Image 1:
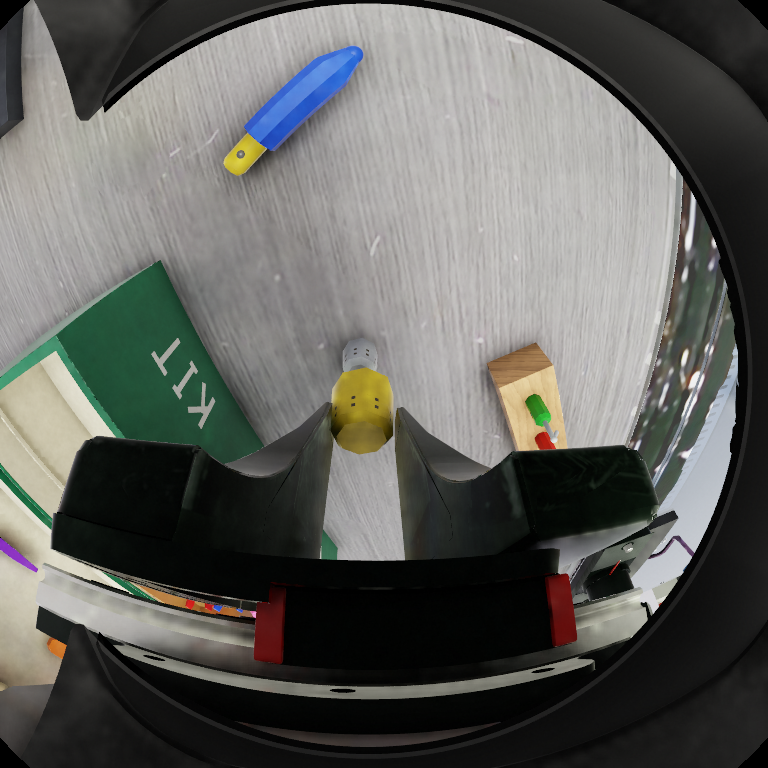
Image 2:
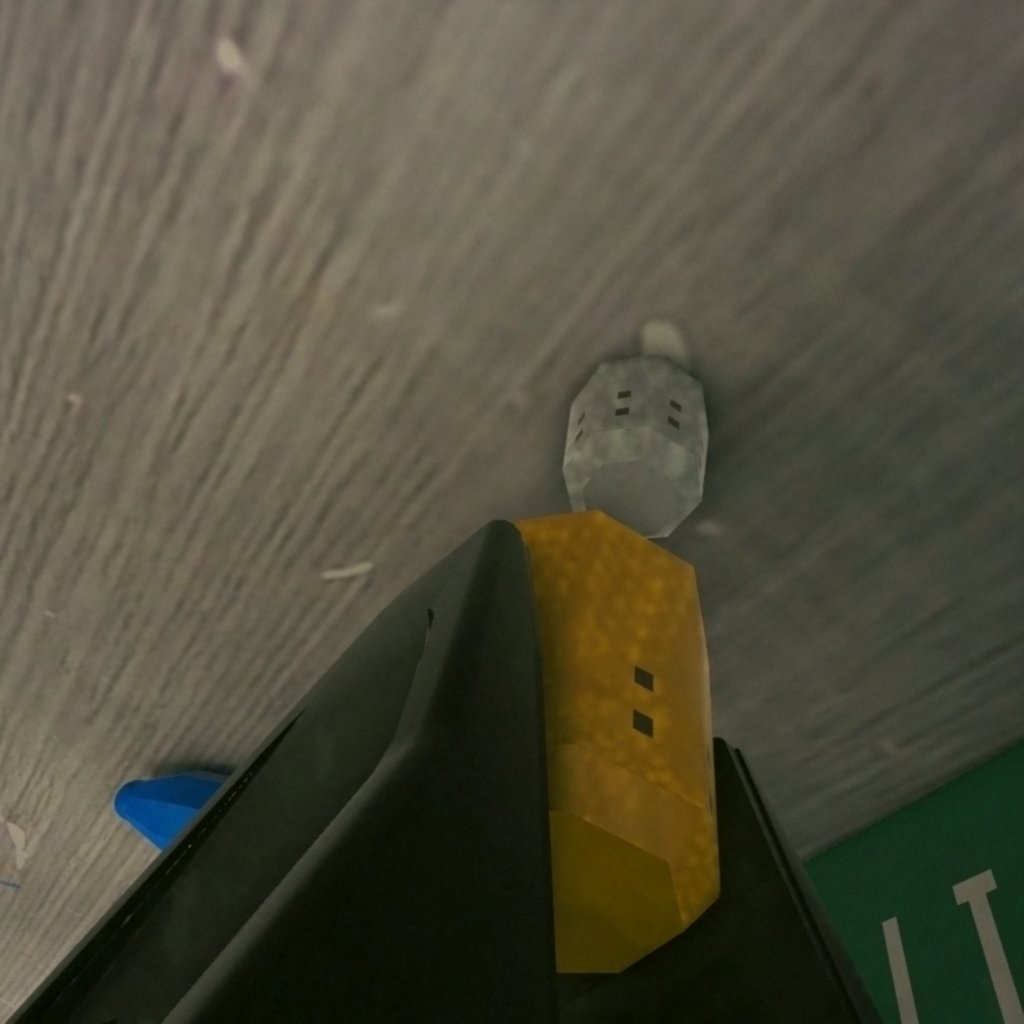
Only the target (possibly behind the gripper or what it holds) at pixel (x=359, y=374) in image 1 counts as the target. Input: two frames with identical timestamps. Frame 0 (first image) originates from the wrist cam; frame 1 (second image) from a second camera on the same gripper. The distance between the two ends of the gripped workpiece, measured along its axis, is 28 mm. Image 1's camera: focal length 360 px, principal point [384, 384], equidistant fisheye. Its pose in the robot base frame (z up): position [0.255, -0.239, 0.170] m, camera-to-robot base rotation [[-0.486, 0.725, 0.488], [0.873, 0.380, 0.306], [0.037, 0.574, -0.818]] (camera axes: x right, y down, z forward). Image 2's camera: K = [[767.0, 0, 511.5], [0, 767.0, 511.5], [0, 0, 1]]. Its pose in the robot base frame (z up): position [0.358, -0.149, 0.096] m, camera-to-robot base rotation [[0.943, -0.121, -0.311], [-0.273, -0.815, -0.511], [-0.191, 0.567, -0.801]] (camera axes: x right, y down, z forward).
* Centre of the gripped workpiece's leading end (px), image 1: [362, 391]
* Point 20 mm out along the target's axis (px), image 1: [358, 398]
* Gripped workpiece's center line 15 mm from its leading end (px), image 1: [362, 415]
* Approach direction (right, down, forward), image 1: [-0.04, -0.57, 0.82]
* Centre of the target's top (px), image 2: [629, 500]
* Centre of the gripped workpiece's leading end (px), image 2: [568, 623]
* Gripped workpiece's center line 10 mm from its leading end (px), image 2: [560, 699]
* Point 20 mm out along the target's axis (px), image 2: [615, 618]
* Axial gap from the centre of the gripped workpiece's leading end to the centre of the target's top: 20 mm
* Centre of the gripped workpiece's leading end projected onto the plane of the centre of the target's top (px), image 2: [591, 506]
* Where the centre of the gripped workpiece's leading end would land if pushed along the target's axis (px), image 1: [363, 367]
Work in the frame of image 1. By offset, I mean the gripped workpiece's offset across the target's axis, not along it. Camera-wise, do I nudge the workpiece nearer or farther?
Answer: farther
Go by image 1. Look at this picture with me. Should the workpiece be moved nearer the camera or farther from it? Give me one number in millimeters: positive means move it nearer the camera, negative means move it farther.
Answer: -4 mm
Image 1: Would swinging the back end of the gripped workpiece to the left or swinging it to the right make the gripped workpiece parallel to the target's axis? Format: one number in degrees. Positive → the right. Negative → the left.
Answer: 0.4
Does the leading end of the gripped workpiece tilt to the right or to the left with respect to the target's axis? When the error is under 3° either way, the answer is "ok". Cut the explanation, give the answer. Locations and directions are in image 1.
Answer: ok
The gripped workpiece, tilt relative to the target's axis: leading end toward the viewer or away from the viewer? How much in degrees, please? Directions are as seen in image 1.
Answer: 4.3° toward
